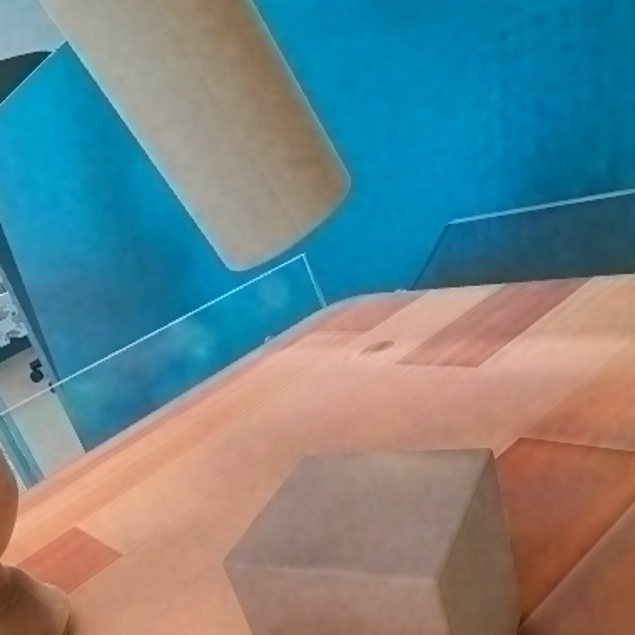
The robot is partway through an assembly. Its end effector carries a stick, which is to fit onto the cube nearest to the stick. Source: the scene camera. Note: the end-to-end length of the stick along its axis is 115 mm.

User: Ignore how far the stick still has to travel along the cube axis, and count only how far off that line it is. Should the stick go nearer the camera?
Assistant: No
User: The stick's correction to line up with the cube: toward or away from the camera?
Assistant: Away
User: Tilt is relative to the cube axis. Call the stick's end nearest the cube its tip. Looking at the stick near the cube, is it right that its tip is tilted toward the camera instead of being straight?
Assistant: No
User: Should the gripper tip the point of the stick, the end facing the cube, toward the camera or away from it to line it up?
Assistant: Toward the camera
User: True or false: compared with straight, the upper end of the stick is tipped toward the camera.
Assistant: True
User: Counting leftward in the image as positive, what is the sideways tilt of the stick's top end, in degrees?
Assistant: 15°
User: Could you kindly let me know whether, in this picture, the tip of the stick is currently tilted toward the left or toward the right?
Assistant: The tip is tilted toward the right.
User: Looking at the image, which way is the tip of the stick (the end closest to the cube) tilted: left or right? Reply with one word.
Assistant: right
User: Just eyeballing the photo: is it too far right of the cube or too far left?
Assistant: It's too far right.
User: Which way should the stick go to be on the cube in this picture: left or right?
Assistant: left
